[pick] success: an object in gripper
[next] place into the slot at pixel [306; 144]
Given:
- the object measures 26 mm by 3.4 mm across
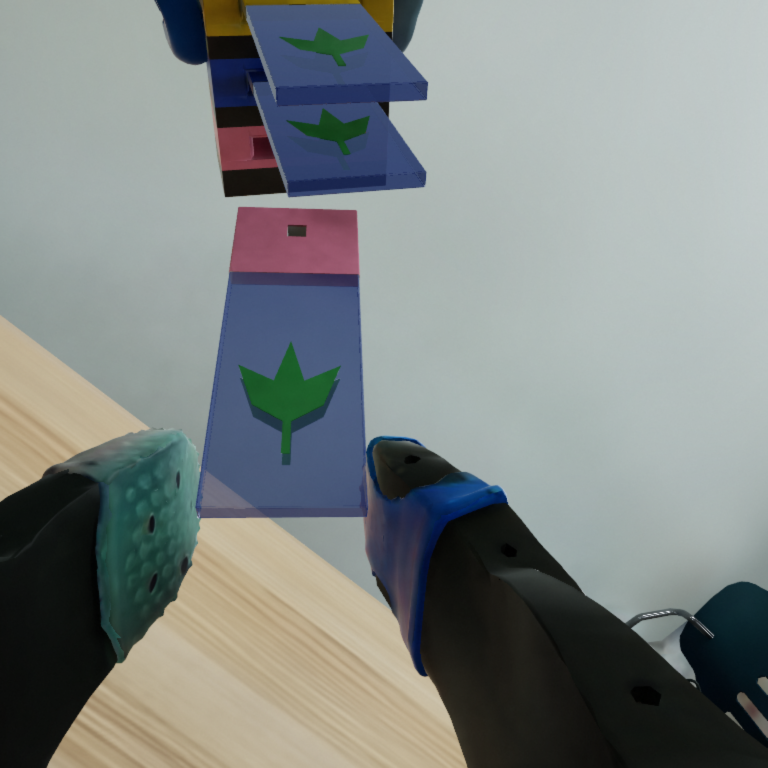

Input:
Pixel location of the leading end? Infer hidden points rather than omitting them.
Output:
[298, 214]
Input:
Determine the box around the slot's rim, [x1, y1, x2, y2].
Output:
[253, 132, 358, 156]
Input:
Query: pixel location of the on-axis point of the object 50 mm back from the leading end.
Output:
[289, 384]
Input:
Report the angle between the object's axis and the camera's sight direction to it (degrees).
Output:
35.6°
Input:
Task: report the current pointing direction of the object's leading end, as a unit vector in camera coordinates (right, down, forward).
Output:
[-0.05, -0.75, 0.66]
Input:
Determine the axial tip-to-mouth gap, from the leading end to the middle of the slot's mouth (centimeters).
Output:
3.51 cm
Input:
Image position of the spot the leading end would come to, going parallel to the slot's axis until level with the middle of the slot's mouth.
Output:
[278, 151]
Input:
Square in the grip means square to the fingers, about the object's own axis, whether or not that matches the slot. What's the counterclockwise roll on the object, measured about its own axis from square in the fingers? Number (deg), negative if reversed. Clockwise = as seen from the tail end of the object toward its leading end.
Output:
-1.2
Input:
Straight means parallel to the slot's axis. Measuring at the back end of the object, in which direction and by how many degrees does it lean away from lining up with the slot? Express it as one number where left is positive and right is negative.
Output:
+12.5°
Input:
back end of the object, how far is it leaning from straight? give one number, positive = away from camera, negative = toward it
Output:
+5.2°
